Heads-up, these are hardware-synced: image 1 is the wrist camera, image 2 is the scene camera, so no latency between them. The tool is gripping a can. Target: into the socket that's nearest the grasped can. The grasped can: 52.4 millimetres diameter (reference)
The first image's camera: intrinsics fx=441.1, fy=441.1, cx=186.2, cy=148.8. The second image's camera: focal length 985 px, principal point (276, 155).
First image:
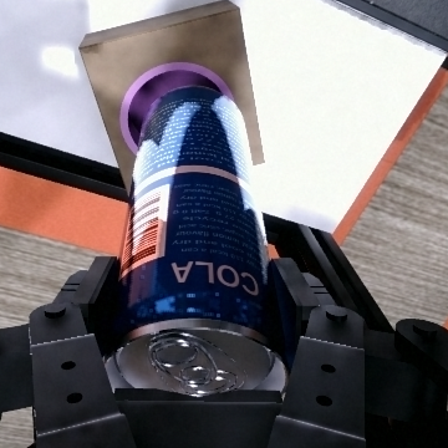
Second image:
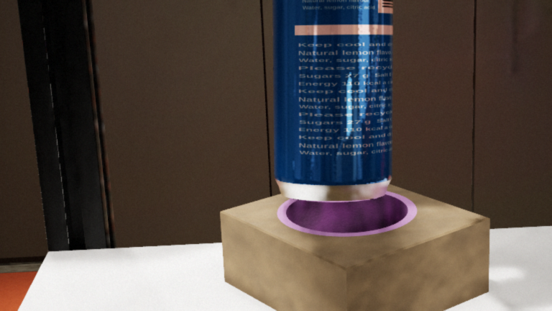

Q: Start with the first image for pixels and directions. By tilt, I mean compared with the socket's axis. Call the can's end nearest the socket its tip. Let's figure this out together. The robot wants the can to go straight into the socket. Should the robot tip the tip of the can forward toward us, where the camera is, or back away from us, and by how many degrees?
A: Back away from us, 7.6 degrees.

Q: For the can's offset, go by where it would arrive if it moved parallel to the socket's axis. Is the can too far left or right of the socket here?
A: right

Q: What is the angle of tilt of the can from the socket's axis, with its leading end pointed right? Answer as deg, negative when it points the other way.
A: 8.4

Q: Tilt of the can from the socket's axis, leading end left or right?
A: right
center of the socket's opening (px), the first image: (178, 119)
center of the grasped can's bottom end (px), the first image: (193, 124)
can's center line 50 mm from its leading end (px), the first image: (193, 186)
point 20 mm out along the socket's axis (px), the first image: (182, 134)
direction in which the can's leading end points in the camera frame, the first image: [0.01, -0.57, 0.82]
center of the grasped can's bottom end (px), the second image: (333, 194)
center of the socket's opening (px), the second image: (346, 210)
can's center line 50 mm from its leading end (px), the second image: (332, 81)
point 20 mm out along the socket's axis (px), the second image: (345, 168)
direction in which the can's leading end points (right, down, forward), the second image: [0.01, 0.99, 0.10]
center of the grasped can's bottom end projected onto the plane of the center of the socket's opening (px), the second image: (333, 213)
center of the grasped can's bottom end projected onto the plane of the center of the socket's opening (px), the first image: (191, 118)

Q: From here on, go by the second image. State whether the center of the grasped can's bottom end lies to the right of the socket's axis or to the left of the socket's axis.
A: left

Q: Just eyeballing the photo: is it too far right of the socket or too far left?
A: It's too far left.
